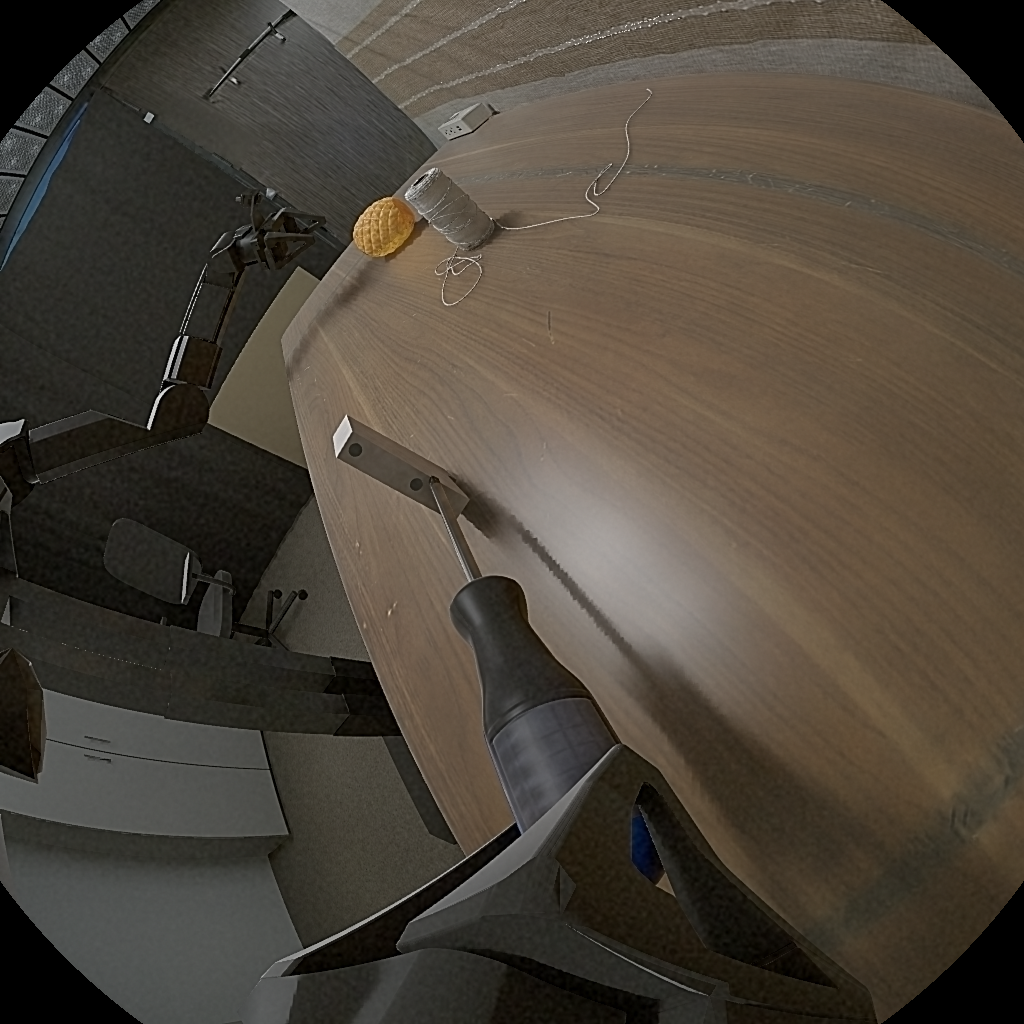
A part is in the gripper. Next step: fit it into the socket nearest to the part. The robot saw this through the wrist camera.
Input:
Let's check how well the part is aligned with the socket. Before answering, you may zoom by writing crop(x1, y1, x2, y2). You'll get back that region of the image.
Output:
crop(380, 410, 480, 510)
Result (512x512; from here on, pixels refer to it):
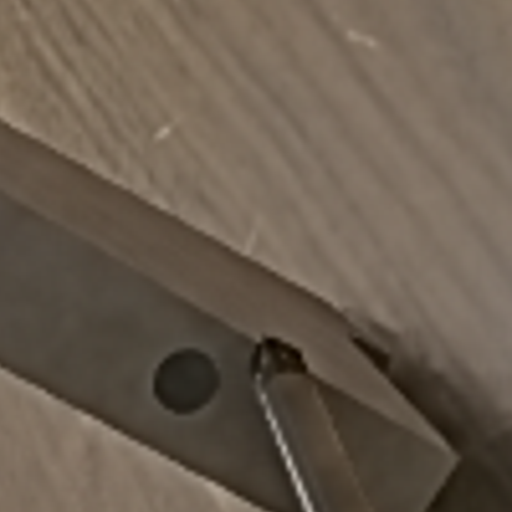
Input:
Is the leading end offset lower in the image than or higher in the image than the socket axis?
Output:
higher
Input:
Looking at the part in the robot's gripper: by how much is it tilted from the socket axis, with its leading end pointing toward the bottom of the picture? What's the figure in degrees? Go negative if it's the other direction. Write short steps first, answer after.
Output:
Leading end at (265, 340)
30 mm back along its center line: (318, 470)
If it were straight, that would be at (342, 433)
The difference has a component of 34.0 px toward the bottom of the picture
At about 9.4 px/mm, that's 34.0 / 9.4 = 3.6 mm
Its tail end leans asin(3.6 / 30) = 7° that way, so its leading end points toward the top of the picture
Answer: -7
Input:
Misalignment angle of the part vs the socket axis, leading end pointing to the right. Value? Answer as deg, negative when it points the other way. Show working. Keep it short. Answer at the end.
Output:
Leading end at (265, 340)
30 mm back along its center line: (318, 470)
If it were straight, that would be at (342, 433)
The difference has a component of 25.4 px to the left
At about 9.84 px/mm, that's 25.4 / 9.84 = 2.6 mm
Its tail end leans asin(2.6 / 30) = 5° that way, so its leading end points to the right
Answer: 5
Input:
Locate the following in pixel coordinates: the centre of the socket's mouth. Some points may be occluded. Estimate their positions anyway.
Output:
(185, 381)
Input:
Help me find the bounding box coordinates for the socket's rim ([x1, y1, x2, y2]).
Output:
[153, 349, 218, 413]
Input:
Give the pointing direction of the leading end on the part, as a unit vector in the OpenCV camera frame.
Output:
[-0.33, -0.50, 0.80]
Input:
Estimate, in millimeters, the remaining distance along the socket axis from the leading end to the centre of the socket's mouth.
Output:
0.4 mm
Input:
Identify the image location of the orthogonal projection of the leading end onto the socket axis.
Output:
(186, 382)
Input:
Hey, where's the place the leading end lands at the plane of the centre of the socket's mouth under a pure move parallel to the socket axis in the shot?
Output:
(264, 339)
